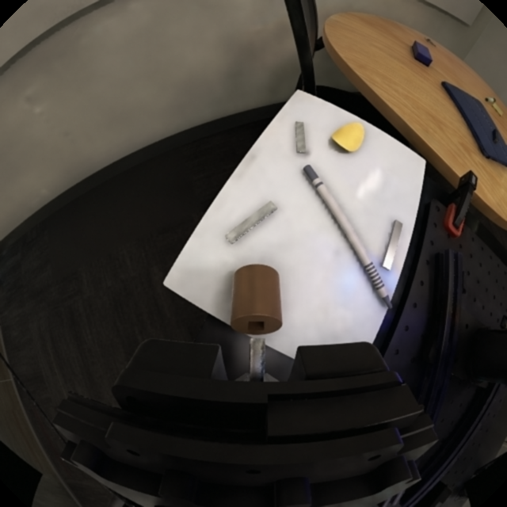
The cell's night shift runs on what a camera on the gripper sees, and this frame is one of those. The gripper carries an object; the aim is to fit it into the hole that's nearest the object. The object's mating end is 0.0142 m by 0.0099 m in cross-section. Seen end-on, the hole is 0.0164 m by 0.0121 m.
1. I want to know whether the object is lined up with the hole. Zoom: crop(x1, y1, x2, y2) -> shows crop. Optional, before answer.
crop(210, 290, 310, 390)
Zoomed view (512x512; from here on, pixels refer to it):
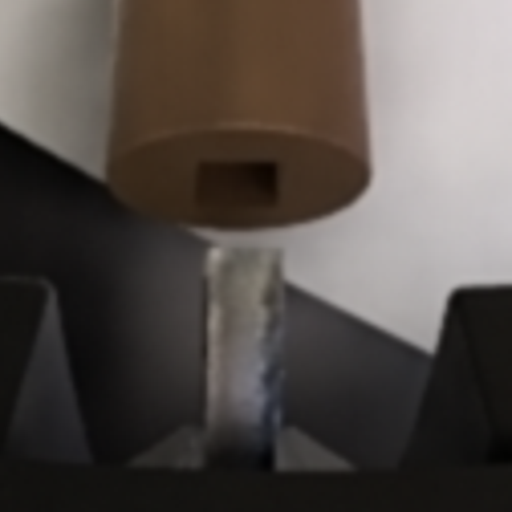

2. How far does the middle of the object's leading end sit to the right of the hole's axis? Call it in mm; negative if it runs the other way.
1

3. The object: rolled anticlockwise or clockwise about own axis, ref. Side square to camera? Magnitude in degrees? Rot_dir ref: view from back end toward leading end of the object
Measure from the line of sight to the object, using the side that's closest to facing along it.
3° clockwise

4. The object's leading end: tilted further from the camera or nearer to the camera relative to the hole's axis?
nearer

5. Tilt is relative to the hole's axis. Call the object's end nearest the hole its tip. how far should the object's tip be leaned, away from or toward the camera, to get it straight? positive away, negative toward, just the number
+16°

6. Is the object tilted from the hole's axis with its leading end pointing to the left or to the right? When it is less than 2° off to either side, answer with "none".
none
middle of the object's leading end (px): x=243, y=249
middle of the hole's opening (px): x=238, y=184
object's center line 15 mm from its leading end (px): x=241, y=356
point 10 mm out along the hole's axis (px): x=238, y=251
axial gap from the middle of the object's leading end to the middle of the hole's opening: 9 mm
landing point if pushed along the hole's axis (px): x=243, y=189
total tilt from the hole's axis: 16°
